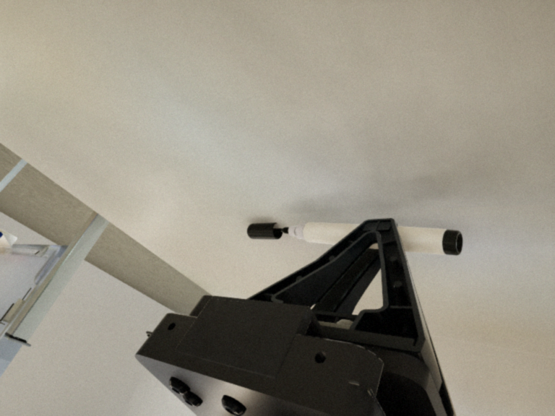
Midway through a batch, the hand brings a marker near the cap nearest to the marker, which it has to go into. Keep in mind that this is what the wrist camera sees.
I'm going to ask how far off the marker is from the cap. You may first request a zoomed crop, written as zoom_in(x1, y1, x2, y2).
zoom_in(250, 170, 350, 270)
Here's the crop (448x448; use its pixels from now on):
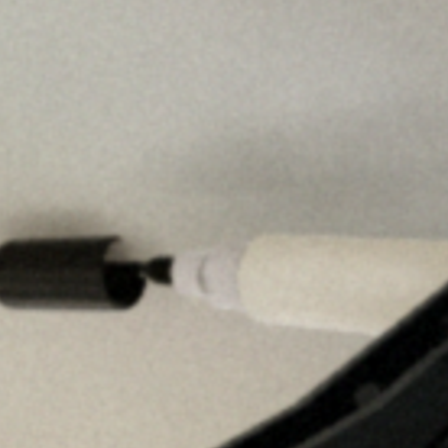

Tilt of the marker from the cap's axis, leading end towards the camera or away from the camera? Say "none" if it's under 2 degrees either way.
away

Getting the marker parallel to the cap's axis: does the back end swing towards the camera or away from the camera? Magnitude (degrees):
away, 4 degrees

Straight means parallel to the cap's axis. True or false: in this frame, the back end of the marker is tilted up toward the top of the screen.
False

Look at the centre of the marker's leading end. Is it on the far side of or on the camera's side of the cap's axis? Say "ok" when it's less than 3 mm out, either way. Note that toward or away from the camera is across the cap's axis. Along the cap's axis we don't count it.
camera's side

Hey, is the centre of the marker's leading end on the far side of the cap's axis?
no

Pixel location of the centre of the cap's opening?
[125, 272]

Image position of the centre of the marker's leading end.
[142, 269]

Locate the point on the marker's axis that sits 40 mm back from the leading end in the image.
[402, 288]

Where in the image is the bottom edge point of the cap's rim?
[125, 305]

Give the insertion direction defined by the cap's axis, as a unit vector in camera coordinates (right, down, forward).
[-0.77, 0.05, 0.63]

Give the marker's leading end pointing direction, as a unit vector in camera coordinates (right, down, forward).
[-0.73, -0.01, 0.68]

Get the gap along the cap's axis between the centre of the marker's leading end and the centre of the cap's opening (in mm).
9.7 mm

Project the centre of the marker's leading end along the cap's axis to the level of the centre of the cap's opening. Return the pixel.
[86, 270]

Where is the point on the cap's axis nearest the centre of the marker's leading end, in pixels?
[180, 272]
